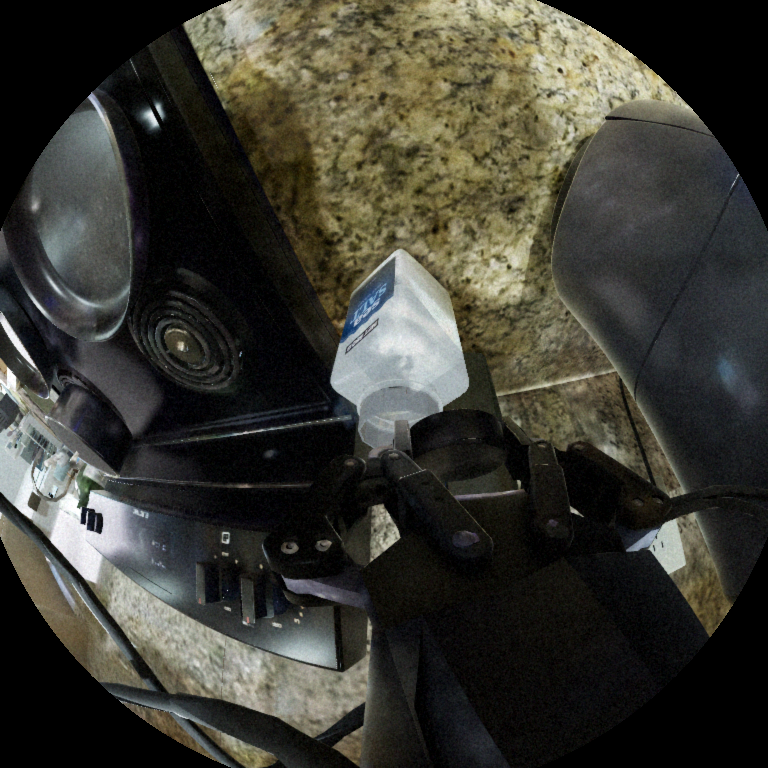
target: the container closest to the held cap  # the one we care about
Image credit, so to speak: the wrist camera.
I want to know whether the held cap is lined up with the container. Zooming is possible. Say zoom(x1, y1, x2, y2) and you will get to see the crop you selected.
zoom(280, 230, 640, 590)
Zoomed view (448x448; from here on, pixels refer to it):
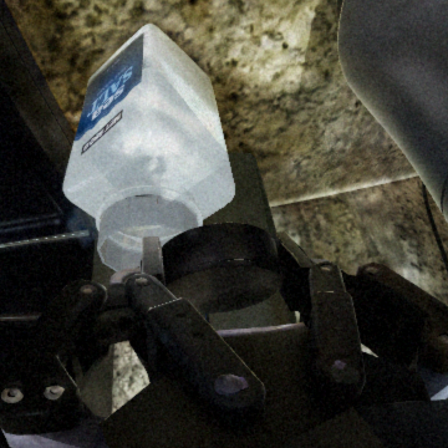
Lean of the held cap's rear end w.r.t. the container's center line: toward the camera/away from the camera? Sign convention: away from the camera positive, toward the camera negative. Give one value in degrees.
4
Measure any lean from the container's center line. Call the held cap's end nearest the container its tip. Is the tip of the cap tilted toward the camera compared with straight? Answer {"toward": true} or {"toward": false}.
{"toward": true}
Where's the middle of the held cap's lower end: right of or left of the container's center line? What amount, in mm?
right, 32.0 mm
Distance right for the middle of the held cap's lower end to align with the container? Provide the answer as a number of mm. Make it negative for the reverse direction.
-32.0
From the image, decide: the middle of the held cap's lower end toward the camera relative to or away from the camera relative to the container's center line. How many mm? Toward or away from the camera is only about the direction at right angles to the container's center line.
toward, 3.7 mm
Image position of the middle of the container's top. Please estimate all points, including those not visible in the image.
(148,254)
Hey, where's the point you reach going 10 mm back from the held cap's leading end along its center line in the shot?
(219,274)
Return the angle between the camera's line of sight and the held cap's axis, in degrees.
63°
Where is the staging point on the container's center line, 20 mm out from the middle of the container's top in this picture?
(148,291)
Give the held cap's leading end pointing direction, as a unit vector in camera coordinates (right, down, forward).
[0.02, -0.78, 0.62]
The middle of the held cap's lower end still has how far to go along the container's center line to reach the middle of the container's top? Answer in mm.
5.4 mm
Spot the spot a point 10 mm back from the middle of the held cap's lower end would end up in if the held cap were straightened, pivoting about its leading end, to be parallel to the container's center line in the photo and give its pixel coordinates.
(219,274)
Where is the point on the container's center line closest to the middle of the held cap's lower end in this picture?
(148,263)
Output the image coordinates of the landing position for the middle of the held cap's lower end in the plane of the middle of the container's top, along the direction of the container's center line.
(216,245)
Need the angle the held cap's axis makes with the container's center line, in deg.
4°
